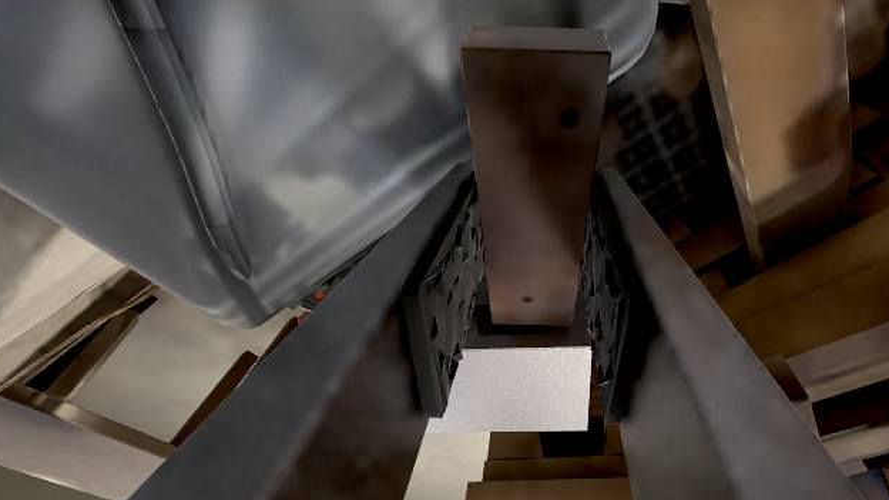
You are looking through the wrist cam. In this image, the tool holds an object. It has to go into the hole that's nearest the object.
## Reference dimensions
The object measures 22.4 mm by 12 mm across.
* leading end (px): [533, 309]
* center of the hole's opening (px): [508, 318]
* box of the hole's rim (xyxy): [464, 303, 548, 336]
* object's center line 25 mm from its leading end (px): [533, 243]
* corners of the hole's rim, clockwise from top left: [471, 305], [548, 303], [548, 334], [464, 336]
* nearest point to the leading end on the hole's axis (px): [507, 311]
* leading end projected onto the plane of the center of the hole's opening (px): [533, 316]
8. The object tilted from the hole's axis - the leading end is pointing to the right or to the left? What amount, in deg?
left, 2.9 degrees
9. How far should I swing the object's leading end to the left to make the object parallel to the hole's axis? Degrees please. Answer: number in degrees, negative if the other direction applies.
-2.9
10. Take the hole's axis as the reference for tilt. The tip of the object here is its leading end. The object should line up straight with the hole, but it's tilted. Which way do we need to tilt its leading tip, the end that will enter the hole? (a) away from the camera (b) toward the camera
b
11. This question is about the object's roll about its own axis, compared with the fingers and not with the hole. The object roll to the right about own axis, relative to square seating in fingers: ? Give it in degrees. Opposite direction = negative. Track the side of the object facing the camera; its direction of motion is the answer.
0.0
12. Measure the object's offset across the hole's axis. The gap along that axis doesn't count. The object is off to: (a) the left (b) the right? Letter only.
b
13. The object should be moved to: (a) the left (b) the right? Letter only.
a
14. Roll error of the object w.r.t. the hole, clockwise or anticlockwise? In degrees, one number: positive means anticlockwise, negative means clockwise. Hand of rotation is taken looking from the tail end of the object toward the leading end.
-0.5
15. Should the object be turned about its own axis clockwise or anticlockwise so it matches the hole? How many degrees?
anticlockwise, 0.5 degrees
